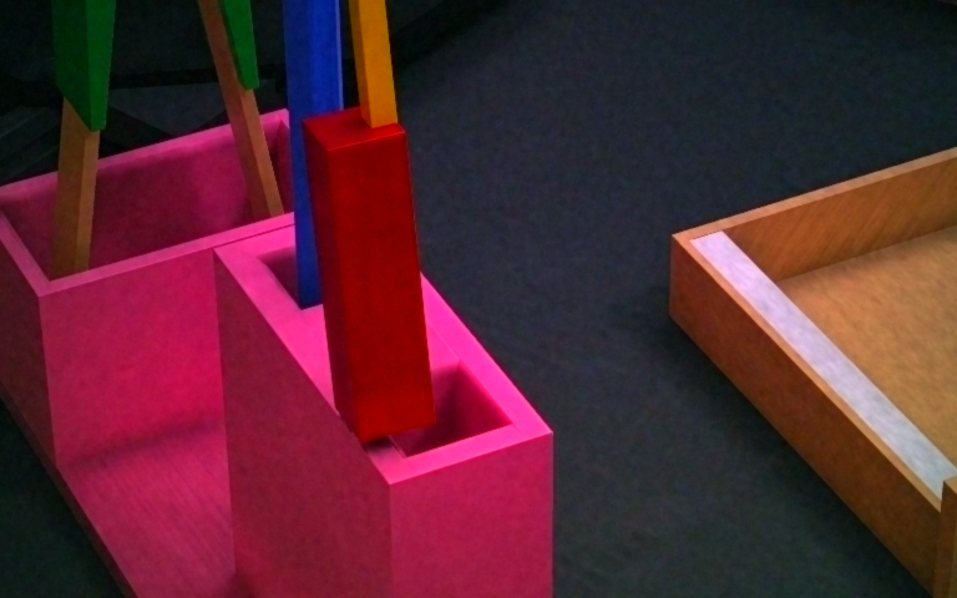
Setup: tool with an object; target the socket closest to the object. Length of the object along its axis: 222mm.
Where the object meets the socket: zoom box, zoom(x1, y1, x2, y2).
zoom(200, 188, 610, 598)
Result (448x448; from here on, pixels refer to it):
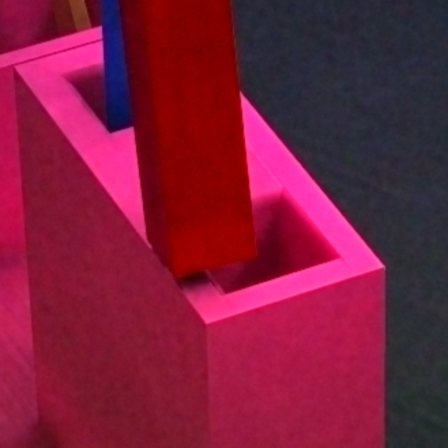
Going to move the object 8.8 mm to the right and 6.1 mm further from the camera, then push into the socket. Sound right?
Not yet. Tilt the object's rear end 4° to the right and 9° nearer to the camera, pivoting on its lower end. Turn it 5° anticlockwise, as seen from its rear end. Then make that move, and slide it straight in.
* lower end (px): (201, 248)
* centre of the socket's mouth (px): (252, 239)
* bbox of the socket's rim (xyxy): [168, 187, 338, 293]
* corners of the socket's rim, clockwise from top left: (168, 222), (282, 187), (338, 256), (222, 293)
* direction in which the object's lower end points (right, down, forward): [0.08, 0.88, 0.47]
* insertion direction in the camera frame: [0.01, 0.81, 0.59]
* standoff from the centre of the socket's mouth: 3.1 mm
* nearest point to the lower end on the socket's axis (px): (252, 225)
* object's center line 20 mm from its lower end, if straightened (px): (198, 155)
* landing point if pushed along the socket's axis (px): (202, 263)
